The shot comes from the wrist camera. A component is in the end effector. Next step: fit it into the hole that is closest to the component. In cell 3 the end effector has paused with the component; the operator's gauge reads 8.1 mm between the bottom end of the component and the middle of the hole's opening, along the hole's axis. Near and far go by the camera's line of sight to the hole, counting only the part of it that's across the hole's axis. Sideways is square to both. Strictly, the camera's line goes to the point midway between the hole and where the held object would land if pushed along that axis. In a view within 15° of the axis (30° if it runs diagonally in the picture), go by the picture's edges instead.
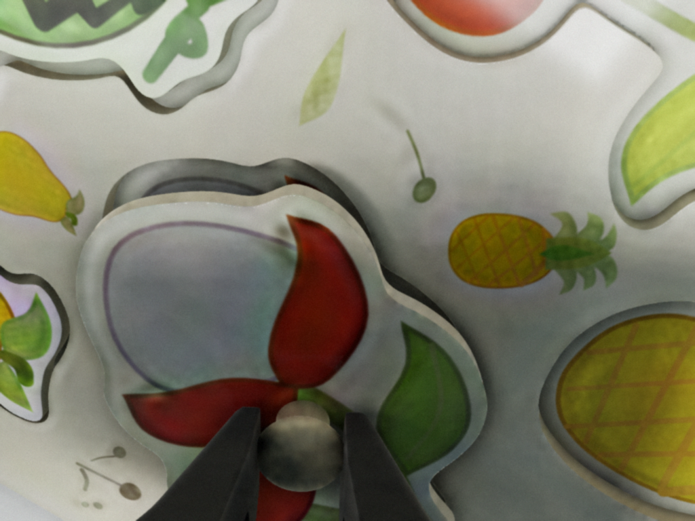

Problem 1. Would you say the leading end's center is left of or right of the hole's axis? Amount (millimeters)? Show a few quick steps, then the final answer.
Leading end at (297, 388), hole at (289, 358)
Gap along the axis ≈ 8.1 mm
Pushed straight in, it lands at (308, 359)
Its miss has a component of 18.2 px right
Scale that way ≈ 6.05 px/mm
Offset = 18.2 / 6.05 = 3.0 mm
Answer: 3.0 mm right
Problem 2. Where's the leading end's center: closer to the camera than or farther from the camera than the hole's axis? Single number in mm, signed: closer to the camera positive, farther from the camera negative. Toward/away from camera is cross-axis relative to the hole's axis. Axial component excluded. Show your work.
Leading end at (297, 388), hole at (289, 358)
Gap along the axis ≈ 8.1 mm
Pushed straight in, it lands at (308, 359)
Its miss has a component of 6.5 px closer to the camera
Scale that way ≈ 4.91 px/mm
Offset = 6.5 / 4.91 = 1.3 mm
Answer: +1.3
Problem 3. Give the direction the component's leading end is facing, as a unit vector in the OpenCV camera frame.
[0.00, -0.45, 0.89]
